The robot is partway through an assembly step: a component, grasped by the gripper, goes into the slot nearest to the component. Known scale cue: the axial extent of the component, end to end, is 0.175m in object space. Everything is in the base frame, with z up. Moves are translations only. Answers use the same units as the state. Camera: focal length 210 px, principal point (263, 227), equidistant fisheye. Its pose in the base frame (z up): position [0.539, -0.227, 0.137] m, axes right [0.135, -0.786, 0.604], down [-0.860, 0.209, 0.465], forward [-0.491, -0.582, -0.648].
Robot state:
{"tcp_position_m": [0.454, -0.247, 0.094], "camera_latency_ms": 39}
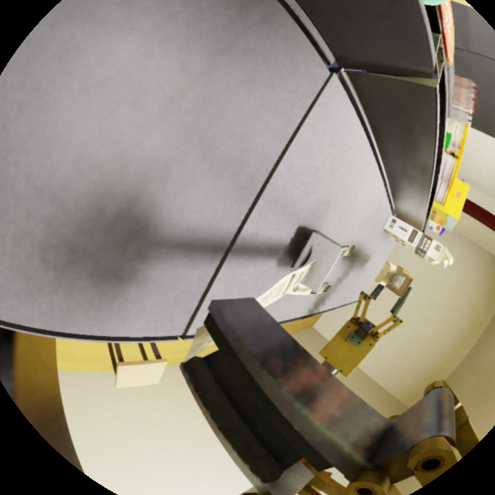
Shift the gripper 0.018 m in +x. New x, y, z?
[0.472, -0.247, 0.094]
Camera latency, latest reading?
39 ms
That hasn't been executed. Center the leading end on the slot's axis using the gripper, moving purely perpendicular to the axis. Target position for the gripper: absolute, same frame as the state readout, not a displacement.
[0.463, -0.247, 0.083]
